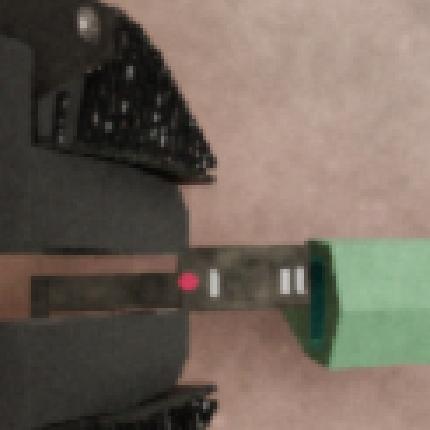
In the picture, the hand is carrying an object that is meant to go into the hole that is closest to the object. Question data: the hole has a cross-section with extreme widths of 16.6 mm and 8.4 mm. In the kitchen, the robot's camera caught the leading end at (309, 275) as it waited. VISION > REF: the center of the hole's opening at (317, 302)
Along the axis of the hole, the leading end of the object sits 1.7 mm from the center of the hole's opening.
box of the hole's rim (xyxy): [310, 261, 324, 343]
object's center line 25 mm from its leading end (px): (182, 279)
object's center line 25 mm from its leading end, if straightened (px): (184, 279)
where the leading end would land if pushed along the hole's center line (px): (317, 275)
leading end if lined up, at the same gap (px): (309, 302)
